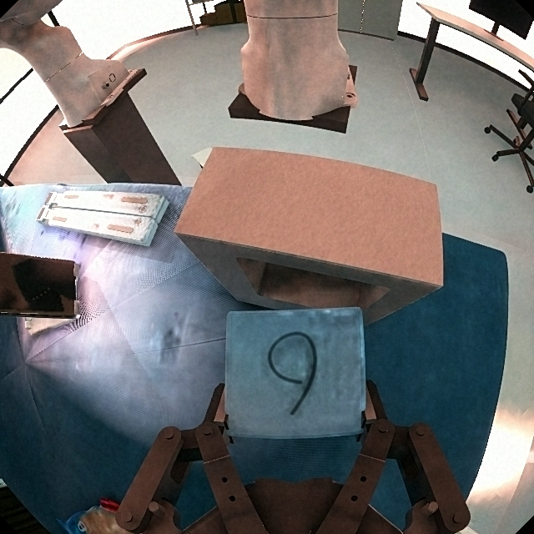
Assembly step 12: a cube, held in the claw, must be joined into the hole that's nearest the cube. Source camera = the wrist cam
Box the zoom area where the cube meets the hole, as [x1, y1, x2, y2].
[150, 200, 400, 450]
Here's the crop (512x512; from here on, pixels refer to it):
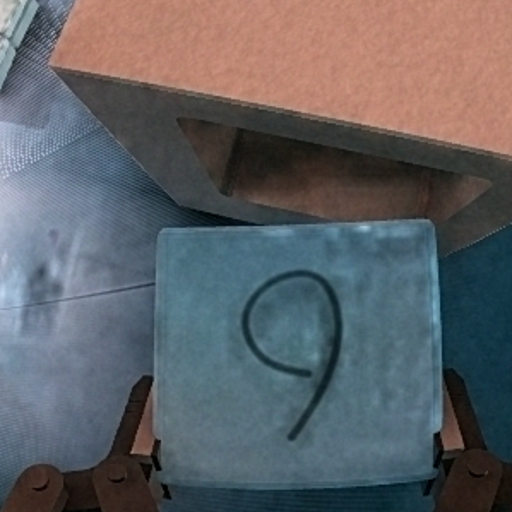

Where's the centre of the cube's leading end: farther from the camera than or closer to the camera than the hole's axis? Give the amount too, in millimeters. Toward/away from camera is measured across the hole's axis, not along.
farther, 18 mm

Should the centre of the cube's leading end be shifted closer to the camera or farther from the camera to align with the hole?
closer

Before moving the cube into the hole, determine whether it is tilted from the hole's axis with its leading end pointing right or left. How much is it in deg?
left, 15°

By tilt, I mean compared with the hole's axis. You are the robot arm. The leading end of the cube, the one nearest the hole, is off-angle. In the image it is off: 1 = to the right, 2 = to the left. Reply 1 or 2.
2

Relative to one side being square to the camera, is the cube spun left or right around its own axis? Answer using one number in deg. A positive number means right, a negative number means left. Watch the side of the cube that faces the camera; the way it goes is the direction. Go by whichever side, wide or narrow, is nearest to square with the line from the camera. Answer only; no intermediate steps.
0

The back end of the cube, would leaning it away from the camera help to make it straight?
No

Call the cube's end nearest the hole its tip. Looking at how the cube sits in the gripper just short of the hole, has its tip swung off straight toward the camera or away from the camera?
Its tip has swung 4° toward the camera.
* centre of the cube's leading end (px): [297, 237]
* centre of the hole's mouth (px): [326, 190]
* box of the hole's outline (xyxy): [172, 114, 499, 237]
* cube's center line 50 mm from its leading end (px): [300, 397]
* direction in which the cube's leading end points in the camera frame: [-0.01, -0.96, 0.29]
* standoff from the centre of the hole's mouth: 12 mm
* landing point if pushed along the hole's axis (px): [305, 200]
